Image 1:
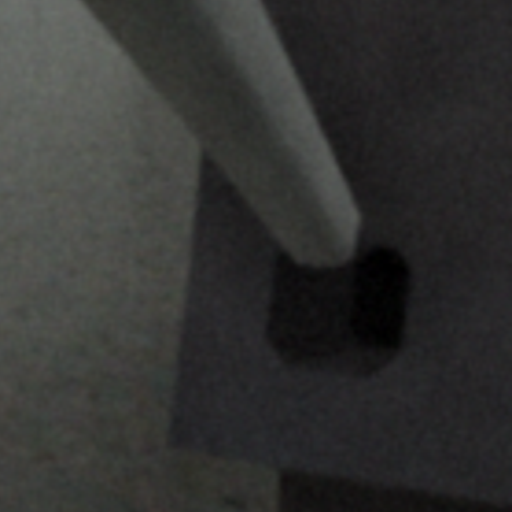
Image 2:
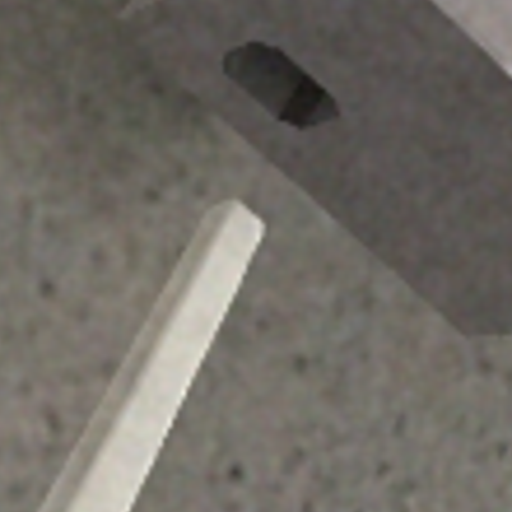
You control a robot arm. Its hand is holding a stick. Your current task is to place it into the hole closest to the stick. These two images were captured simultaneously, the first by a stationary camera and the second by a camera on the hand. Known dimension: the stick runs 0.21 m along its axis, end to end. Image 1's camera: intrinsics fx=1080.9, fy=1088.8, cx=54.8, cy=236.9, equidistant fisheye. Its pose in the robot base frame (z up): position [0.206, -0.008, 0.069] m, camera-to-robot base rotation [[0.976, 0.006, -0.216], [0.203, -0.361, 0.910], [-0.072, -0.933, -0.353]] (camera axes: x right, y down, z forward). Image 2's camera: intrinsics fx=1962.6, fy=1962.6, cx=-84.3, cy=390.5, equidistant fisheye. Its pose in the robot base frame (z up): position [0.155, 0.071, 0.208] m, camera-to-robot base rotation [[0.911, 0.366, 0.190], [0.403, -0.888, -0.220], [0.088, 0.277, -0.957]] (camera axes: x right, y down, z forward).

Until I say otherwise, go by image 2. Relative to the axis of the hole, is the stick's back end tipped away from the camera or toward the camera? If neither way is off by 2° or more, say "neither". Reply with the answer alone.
Toward
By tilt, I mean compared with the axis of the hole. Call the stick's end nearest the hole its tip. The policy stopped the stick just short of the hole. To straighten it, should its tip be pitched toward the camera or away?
Its tip should be pitched toward the camera.
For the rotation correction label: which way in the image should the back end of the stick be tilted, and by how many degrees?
Left, 4°
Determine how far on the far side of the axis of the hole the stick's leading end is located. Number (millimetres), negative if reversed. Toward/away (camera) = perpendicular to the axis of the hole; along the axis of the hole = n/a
-3.8
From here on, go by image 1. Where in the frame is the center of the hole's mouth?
[336, 302]
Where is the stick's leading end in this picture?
[325, 236]
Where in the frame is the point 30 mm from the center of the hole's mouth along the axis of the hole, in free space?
[216, 308]
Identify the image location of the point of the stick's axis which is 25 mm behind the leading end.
[212, 56]
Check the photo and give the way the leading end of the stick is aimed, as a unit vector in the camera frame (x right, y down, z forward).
[0.42, 0.32, 0.85]
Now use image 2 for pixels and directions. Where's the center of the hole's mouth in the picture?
[279, 85]
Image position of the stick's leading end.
[239, 214]
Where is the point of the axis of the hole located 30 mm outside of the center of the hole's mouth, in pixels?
[110, 342]
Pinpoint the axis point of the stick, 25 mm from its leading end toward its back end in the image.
[127, 429]
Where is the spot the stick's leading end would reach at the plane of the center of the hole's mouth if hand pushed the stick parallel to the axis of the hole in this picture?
[319, 89]
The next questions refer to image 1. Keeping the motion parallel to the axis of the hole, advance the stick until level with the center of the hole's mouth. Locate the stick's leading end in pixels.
[366, 245]
